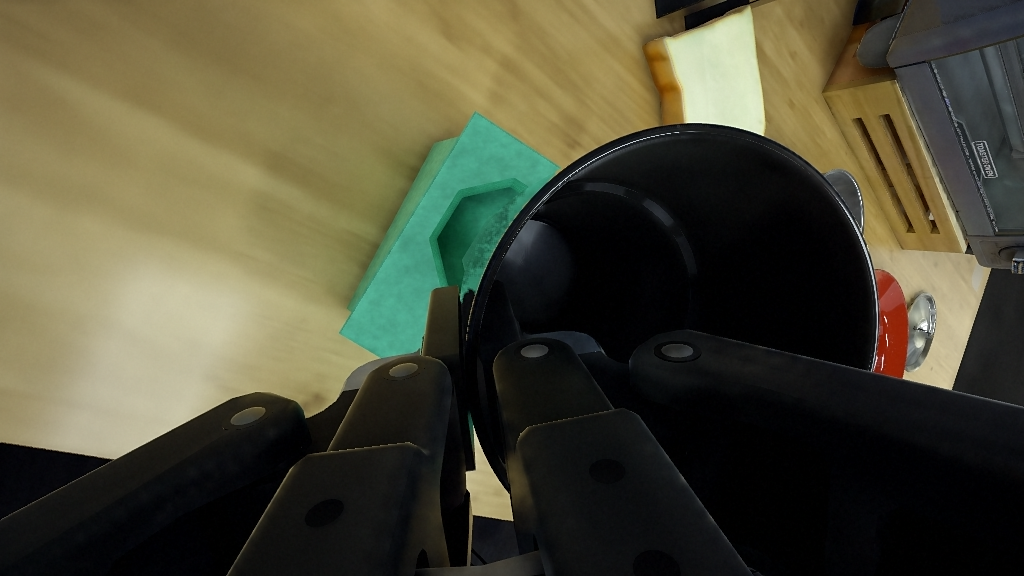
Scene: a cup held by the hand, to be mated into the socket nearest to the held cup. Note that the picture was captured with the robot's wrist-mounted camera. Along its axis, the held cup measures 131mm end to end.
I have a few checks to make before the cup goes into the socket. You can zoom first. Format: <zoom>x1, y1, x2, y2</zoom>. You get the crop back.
<zoom>340, 90, 740, 490</zoom>
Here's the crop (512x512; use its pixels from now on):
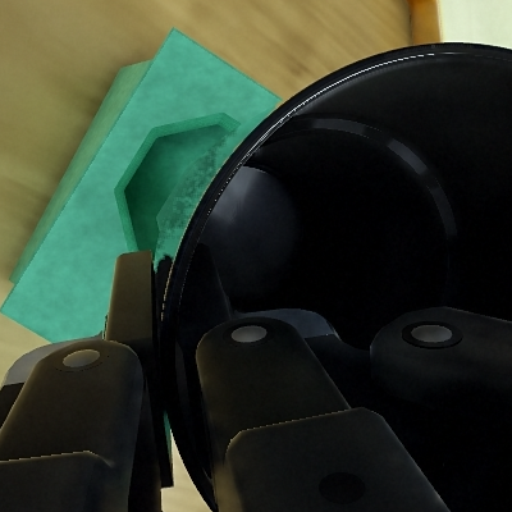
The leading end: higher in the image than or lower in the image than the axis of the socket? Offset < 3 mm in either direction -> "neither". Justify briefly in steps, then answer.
Leading end at (236, 229), socket at (207, 206)
Gap along the axis ≈ 6.3 mm
Pushed straight in, it lands at (235, 228)
Its miss has a component of 22.6 px down in the image
Scale that way ≈ 2.9 px/mm
Offset = 22.6 / 2.9 = 7.8 mm
Answer: lower
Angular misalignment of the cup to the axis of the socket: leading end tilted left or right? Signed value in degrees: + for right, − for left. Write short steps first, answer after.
Leading end at (236, 229)
50 mm back along its center line: (278, 251)
If it were straight, that would be at (253, 240)
The difference has a component of 25.9 px right
At about 3.86 px/mm, that's 25.9 / 3.86 = 6.7 mm
Its back end leans asin(6.7 / 50) = 8° that way, so its leading end points left
Answer: -8
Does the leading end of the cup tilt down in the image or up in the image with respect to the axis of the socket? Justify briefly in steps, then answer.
Leading end at (236, 229)
50 mm back along its center line: (278, 251)
If it were straight, that would be at (253, 240)
The difference has a component of 11.5 px down in the image
At about 3.87 px/mm, that's 11.5 / 3.87 = 3.0 mm
Its back end leans asin(3.0 / 50) = 3° that way, so its leading end points up in the image
Answer: up
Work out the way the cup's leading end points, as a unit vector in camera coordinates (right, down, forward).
[-0.19, -0.15, 0.97]
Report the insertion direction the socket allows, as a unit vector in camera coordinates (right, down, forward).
[-0.06, -0.09, 0.99]
